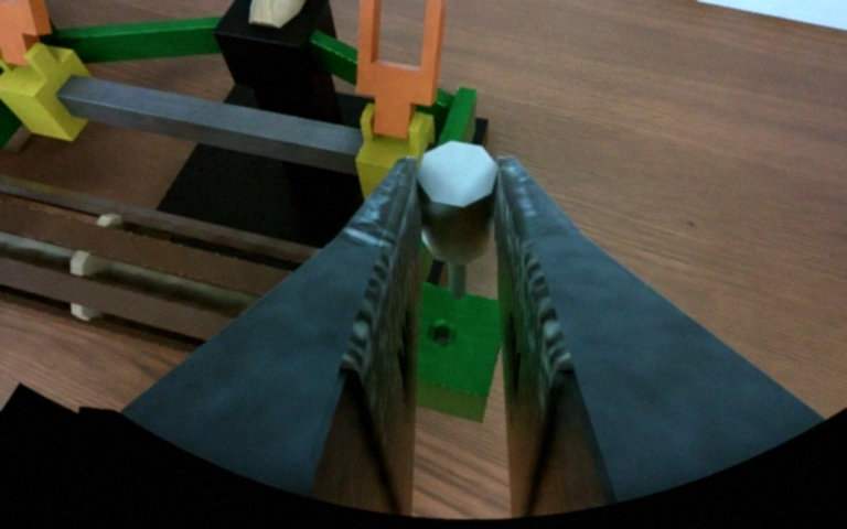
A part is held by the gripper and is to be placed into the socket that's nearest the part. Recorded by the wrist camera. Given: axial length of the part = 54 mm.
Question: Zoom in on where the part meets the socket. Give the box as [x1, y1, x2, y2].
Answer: [390, 230, 530, 370]
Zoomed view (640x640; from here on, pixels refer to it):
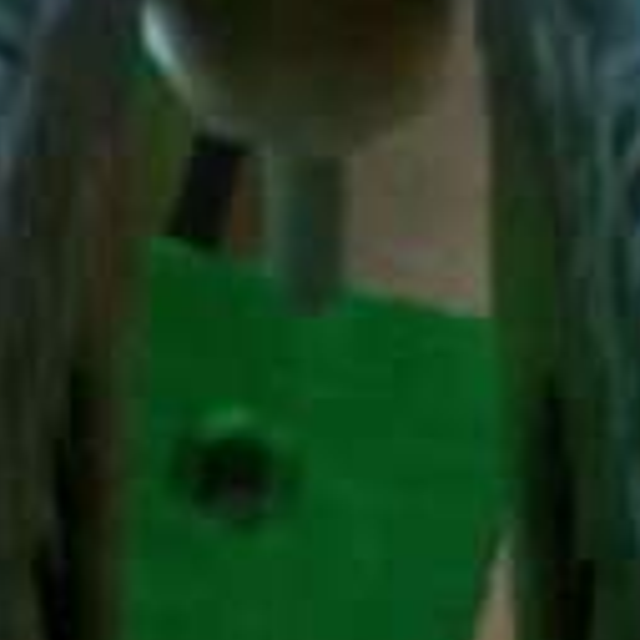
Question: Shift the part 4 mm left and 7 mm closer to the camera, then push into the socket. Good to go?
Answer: Yes. It's already straight, so go ahead.
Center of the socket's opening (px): (234, 471)
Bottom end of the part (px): (310, 307)
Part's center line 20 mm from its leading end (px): (308, 143)
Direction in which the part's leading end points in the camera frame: [0.06, 0.47, 0.88]
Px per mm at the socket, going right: 16.8
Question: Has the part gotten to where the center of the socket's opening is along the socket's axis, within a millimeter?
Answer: No
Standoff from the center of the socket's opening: 9 mm
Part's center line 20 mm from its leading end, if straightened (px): (313, 133)
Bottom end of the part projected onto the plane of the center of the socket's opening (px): (308, 371)
